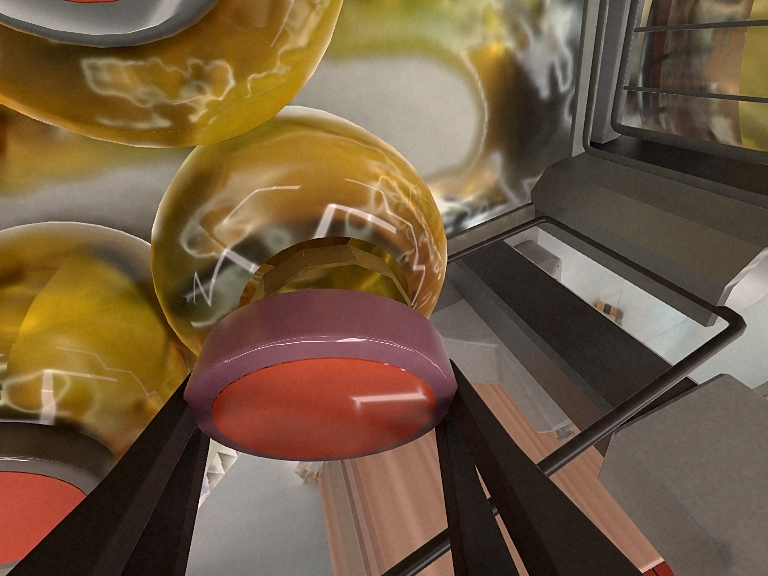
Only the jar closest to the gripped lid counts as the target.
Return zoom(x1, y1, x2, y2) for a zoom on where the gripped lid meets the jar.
zoom(100, 120, 540, 560)
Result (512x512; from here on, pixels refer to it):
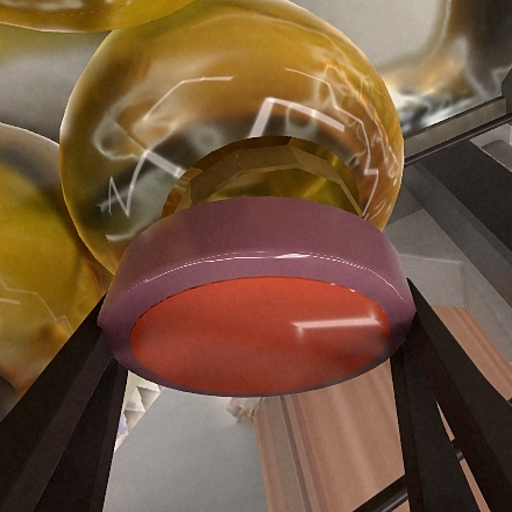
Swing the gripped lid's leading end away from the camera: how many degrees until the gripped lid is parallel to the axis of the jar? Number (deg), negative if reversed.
8
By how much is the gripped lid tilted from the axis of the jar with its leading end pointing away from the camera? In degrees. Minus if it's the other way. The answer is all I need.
-8
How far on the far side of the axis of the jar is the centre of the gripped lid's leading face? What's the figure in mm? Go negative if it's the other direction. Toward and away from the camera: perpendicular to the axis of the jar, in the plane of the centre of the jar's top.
-6.5
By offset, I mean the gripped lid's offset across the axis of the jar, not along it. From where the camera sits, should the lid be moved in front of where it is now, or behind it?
behind
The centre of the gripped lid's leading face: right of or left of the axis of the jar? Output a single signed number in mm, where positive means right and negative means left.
-5.2
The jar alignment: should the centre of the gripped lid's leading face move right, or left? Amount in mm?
Right, 5.2 mm
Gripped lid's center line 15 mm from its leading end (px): [266, 347]
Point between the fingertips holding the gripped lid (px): [267, 292]
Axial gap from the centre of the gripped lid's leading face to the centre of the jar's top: 22.7 mm
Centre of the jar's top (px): [273, 247]
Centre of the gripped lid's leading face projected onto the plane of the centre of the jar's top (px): [253, 237]
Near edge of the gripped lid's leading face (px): [229, 197]
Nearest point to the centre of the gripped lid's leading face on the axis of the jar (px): [290, 301]
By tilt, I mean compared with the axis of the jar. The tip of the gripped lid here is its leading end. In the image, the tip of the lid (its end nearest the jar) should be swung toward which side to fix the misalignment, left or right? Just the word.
left
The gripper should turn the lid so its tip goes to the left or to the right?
So the tip goes to the left.
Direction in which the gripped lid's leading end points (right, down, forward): [-0.10, -0.70, 0.70]
